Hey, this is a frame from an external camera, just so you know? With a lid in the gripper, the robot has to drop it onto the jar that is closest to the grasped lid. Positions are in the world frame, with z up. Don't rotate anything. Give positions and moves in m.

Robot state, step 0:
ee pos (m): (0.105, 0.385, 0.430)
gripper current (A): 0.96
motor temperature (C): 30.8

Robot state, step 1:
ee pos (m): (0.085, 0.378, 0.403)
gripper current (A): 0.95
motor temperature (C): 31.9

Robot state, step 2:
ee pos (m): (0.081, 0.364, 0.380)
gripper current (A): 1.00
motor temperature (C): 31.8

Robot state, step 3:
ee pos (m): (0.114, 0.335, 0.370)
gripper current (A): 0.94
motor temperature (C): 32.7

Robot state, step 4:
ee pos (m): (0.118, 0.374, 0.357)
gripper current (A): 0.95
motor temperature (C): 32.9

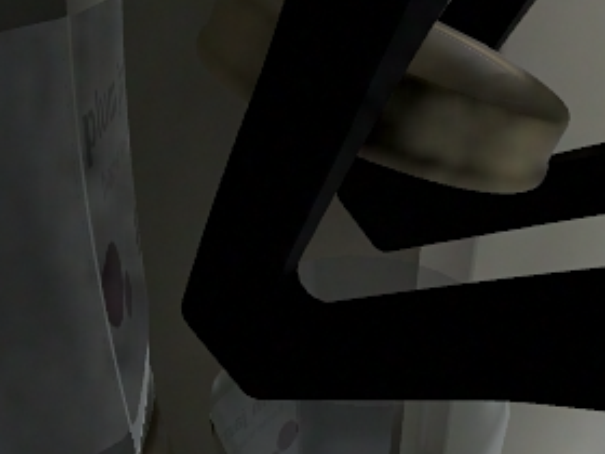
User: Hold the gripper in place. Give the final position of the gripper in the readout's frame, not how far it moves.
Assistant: (0.118, 0.374, 0.357)
